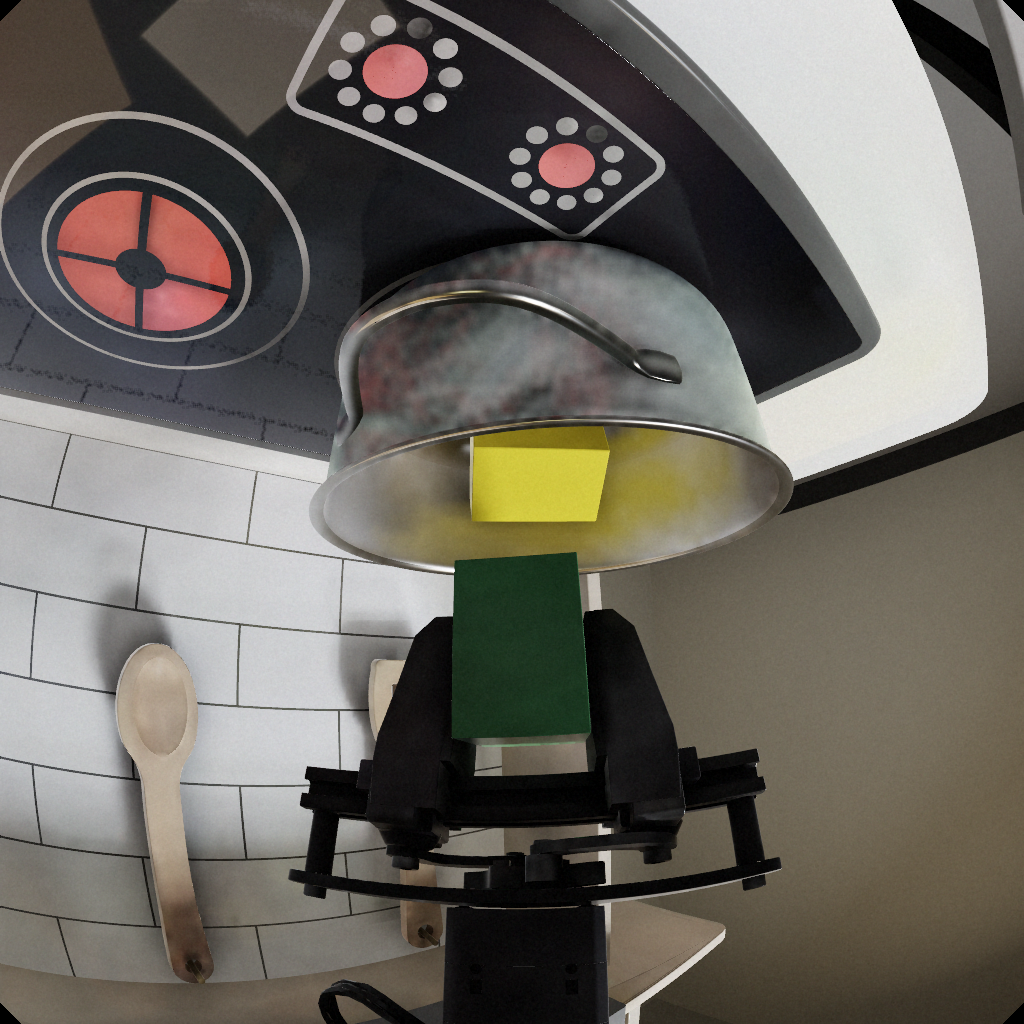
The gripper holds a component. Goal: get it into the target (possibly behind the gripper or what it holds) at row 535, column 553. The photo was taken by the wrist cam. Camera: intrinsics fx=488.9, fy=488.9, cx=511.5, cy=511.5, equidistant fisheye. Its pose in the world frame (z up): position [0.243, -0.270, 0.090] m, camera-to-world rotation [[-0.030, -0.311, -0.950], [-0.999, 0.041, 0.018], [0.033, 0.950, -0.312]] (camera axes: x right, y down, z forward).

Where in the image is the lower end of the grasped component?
(522, 588)
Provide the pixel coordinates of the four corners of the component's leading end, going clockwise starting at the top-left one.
(454, 560), (576, 551), (575, 608), (482, 614)
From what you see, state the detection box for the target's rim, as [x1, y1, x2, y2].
[320, 430, 781, 577]
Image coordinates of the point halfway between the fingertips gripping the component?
(526, 637)
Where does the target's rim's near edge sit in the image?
(560, 429)
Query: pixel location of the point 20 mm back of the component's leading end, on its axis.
(525, 667)
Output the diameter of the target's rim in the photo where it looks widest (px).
462
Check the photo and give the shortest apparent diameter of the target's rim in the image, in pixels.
146
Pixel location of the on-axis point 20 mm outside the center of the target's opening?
(557, 612)
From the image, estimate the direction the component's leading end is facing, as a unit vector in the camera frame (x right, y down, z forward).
[-0.03, -0.86, 0.50]
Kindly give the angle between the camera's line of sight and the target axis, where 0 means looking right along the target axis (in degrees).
75
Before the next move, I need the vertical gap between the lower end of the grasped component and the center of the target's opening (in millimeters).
13.7
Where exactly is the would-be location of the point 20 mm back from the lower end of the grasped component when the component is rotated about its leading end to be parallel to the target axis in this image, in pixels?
(525, 669)
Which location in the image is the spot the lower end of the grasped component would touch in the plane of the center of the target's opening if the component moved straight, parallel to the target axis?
(520, 534)
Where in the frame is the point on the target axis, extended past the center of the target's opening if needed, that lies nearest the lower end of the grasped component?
(556, 587)
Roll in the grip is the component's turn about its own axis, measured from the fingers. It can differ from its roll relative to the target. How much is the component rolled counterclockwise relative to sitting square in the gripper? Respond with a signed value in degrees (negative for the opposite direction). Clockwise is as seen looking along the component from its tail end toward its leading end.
0
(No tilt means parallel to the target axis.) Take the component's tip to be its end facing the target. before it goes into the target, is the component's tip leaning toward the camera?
no
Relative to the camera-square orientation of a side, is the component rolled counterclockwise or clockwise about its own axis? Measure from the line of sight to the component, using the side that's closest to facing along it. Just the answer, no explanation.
counterclockwise
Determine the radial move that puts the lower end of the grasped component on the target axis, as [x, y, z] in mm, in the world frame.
[-1.9, -8.3, 0.0]
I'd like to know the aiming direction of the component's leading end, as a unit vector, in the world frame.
[-0.21, 0.00, -0.98]
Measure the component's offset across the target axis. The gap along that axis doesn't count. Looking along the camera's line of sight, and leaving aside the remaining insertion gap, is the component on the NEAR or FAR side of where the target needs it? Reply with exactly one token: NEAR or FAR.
NEAR
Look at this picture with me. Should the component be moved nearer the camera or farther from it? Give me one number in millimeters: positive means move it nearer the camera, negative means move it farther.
-2.1 mm
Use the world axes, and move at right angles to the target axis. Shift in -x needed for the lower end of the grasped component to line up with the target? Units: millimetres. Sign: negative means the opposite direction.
1.9
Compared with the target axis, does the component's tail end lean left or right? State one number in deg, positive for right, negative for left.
0
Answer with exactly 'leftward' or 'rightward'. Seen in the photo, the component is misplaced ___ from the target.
leftward
